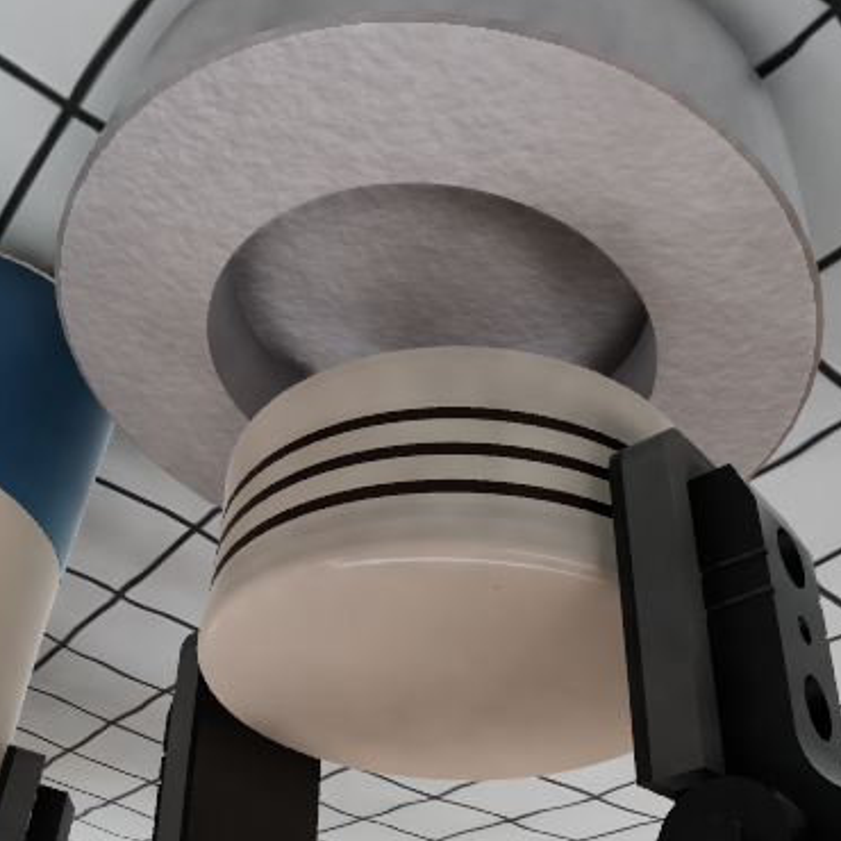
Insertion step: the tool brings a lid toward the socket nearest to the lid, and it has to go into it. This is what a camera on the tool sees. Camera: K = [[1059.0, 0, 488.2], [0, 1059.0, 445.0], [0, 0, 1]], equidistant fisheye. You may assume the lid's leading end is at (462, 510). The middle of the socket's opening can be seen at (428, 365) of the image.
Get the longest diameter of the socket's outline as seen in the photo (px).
452 px
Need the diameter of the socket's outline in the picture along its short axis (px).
312 px
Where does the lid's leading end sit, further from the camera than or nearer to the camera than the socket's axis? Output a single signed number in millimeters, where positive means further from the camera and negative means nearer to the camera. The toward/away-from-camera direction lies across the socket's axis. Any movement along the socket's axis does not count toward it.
+0.1
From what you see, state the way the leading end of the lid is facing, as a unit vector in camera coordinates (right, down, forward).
[0.00, -0.78, 0.62]
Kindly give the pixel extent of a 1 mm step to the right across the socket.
6.7
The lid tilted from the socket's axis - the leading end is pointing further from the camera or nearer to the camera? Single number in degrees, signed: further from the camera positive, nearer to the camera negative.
0
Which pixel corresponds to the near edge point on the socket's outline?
(446, 184)
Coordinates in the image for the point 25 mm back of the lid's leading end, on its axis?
(459, 679)
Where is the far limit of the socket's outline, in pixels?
(416, 497)
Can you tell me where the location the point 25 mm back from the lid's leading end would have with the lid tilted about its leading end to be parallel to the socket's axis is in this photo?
(446, 678)
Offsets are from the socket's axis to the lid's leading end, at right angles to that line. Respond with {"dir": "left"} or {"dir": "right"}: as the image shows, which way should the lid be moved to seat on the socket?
{"dir": "left"}
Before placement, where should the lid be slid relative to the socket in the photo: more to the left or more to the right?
It should be slid more to the left.
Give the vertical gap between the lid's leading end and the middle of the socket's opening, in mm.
25.2 mm
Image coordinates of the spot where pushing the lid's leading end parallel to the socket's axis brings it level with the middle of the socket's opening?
(476, 371)
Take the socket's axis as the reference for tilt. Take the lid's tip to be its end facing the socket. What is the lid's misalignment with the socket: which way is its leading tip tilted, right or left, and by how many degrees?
Left, 4 degrees
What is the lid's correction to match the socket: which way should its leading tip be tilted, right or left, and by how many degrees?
Right, 4 degrees
